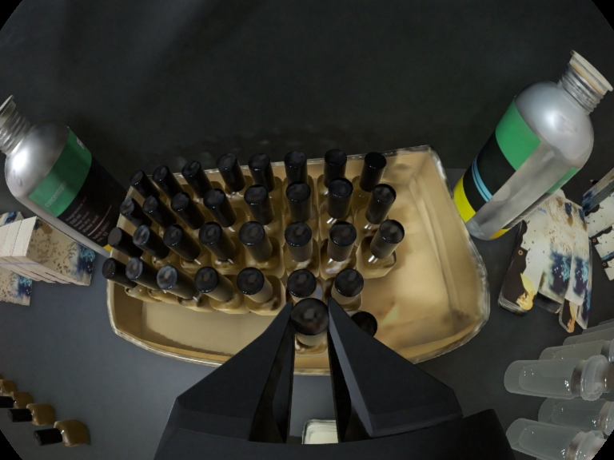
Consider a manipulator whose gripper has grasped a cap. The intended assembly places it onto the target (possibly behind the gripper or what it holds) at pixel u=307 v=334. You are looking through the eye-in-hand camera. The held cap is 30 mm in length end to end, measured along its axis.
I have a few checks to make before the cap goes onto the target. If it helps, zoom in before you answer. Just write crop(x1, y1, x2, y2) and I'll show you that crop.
crop(240, 270, 340, 370)
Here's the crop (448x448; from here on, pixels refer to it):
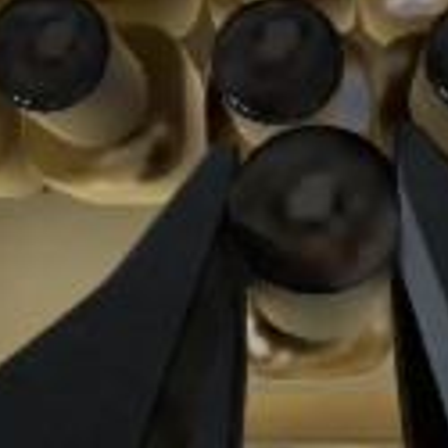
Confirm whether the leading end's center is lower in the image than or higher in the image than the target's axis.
Higher
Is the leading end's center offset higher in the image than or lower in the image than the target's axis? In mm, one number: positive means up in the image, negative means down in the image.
+2
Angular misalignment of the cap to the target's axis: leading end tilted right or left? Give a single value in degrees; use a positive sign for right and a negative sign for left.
-0.6
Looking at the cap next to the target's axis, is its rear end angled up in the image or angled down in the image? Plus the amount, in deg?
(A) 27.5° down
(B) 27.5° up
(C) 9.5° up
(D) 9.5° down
C
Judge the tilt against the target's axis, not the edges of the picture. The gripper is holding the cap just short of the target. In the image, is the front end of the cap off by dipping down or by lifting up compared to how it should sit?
down
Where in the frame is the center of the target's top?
[301, 291]
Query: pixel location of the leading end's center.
[319, 272]
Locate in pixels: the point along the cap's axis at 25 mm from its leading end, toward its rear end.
[317, 218]
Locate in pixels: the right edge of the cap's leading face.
[390, 271]
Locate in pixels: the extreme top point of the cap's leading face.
[319, 205]
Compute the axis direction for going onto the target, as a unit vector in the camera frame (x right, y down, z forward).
[0.03, 0.42, 0.91]
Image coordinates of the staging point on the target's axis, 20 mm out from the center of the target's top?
[294, 287]
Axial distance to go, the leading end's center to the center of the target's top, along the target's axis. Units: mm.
Hard to tell when looking along the axis: about 0 to 11 mm. A look from the side would help.
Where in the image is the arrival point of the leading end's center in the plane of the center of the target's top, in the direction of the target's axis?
[319, 273]
